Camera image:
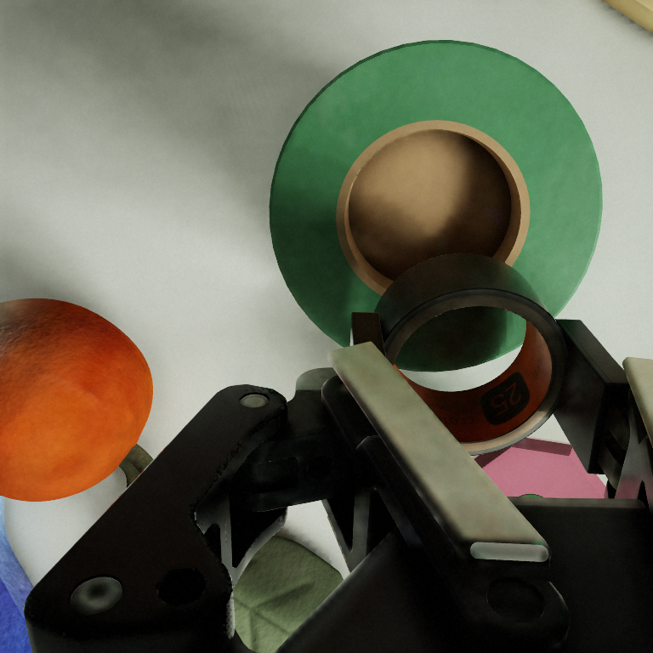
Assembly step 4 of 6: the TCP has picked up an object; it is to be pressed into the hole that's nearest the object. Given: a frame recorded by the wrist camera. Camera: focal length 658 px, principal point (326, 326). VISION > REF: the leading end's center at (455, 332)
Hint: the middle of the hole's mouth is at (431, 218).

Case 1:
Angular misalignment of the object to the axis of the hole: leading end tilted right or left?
Left
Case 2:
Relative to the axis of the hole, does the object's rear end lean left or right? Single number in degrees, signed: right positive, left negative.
5
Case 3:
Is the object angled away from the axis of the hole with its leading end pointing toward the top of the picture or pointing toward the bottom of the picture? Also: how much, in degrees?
Up, 8°
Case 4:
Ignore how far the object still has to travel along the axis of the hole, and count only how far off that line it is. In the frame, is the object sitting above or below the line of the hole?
Below
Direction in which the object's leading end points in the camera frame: [0.02, -0.42, 0.91]
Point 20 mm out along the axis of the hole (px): (436, 229)
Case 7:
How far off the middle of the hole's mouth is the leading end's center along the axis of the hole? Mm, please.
Can't tell exactly when looking along the axis: roughly 0 to 18 mm. A side view would help.
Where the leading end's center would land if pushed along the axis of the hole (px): (452, 323)
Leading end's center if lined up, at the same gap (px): (433, 222)
